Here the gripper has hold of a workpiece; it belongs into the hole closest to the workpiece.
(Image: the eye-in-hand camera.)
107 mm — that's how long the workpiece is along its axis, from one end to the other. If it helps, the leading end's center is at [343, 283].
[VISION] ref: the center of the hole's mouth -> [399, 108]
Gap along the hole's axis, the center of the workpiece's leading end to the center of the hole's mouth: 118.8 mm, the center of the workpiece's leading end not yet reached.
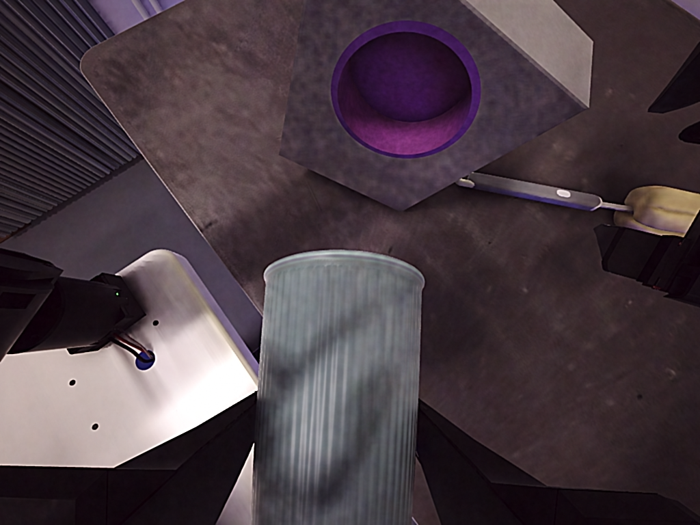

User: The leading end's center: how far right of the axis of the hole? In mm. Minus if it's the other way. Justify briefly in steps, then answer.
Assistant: Leading end at [343, 283], hole at [399, 108]
Gap along the axis ≈ 118.8 mm
Pushed straight in, it lands at [393, 107]
Its miss has a component of 5.9 px left
Scale that way ≈ 1.55 px/mm
Offset = 5.9 / 1.55 = 3.8 mm
Answer: -3.8

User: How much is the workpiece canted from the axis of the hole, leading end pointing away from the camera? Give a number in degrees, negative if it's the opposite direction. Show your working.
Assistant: If it were straight, the workpiece would be seen about 83° from end-on
It's seen about 71° from end-on
Its rear end leans 83 - 71 = 12° closer to the camera, so its leading end points farther from the camera
Answer: +12

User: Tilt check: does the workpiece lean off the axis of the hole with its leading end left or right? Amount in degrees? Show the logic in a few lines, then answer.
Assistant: Leading end at [343, 283]
50 mm back along its center line: [338, 387]
If it were straight, that would be at [316, 380]
The difference has a component of 22.4 px right
At about 2.1 px/mm, that's 22.4 / 2.1 = 10.7 mm
Its rear end leans asin(10.7 / 50) = 12° that way, so its leading end points left
Answer: left, 12°

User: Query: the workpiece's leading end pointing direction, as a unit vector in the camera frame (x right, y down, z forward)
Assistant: [0.04, -0.91, 0.40]

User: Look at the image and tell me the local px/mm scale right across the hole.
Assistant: 1.6

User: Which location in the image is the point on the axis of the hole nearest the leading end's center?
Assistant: [350, 285]

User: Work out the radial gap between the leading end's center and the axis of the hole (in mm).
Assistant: 3.8 mm
